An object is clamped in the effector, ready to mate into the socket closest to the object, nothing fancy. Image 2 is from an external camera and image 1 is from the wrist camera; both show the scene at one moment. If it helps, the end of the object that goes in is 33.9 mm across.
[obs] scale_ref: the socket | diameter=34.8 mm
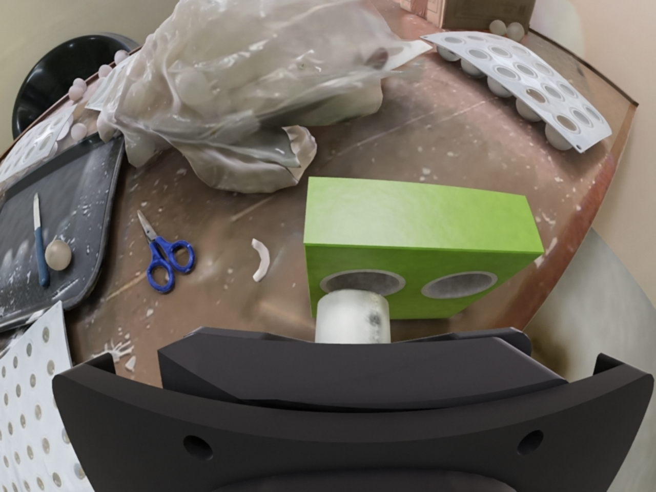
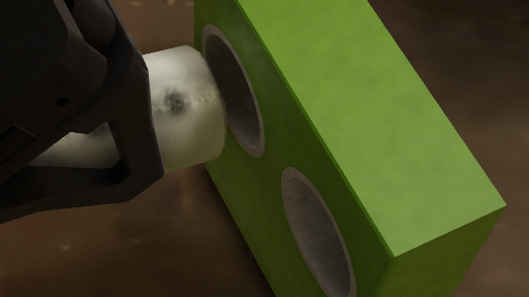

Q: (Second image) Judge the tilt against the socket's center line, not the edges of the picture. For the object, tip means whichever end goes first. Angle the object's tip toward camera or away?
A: toward
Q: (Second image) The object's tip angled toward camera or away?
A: away
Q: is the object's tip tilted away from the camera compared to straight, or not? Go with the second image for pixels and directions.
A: yes
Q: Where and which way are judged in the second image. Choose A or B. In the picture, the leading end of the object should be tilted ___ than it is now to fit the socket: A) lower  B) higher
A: B
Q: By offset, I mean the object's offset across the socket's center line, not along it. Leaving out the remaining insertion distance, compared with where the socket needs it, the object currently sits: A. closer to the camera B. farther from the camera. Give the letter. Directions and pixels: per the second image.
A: B
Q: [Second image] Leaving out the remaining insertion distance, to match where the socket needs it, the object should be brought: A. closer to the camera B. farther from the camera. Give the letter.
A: A
